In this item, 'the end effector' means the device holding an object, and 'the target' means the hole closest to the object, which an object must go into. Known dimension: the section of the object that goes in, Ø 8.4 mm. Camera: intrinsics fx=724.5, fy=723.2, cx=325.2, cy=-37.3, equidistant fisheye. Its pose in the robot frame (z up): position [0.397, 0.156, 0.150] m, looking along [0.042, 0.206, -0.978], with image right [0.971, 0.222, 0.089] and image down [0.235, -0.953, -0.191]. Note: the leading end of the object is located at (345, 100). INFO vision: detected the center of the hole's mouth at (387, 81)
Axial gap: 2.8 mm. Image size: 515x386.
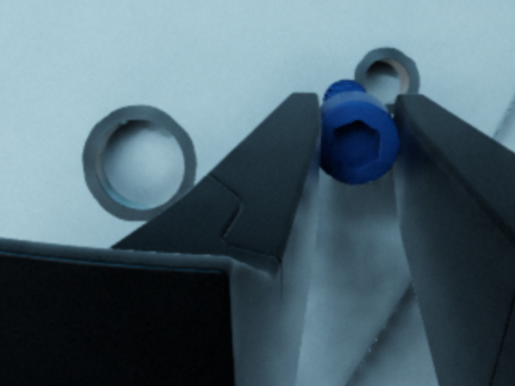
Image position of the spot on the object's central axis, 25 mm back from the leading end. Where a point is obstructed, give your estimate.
(355, 135)
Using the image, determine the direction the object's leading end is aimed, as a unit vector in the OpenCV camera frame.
[-0.03, -0.02, 1.00]
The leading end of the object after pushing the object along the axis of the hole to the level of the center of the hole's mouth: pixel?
(343, 100)
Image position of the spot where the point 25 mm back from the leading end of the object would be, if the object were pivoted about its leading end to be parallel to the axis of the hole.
(364, 100)
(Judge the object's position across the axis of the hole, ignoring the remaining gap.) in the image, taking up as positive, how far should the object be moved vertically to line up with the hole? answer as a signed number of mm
+4 mm
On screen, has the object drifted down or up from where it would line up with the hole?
Down
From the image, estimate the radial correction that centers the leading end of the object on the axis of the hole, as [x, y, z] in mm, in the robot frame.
[7.2, 5.4, 0.0]
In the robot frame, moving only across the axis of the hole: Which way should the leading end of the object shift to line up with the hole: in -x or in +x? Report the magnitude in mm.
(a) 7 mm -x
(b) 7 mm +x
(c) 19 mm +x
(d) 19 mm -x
b
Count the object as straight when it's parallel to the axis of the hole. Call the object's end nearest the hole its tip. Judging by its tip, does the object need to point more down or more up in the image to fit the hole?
down
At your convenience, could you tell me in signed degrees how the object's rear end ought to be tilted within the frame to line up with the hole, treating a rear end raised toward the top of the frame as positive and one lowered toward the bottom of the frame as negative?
+12°
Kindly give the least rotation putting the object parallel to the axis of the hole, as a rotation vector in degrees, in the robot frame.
[-13, 0, 0]
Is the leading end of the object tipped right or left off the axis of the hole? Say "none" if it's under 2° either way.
right
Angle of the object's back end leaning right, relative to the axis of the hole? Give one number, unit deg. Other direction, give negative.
-3
